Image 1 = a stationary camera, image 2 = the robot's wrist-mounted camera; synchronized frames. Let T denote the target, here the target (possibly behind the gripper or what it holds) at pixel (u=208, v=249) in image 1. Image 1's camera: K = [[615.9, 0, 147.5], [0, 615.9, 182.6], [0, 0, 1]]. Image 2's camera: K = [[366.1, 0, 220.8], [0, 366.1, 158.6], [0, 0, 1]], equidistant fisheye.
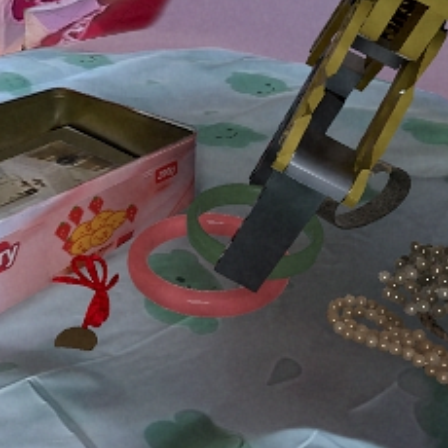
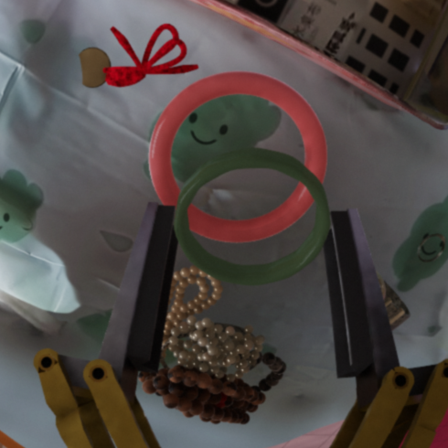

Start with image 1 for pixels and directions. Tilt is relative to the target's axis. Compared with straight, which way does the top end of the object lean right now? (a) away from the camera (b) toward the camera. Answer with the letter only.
b
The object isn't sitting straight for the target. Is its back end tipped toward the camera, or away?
Toward
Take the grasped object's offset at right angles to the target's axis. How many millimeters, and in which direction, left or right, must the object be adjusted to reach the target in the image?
22 mm, left
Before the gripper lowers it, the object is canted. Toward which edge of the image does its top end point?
Right
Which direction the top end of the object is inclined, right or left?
It is inclined to the right.
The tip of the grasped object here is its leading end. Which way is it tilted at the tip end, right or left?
left
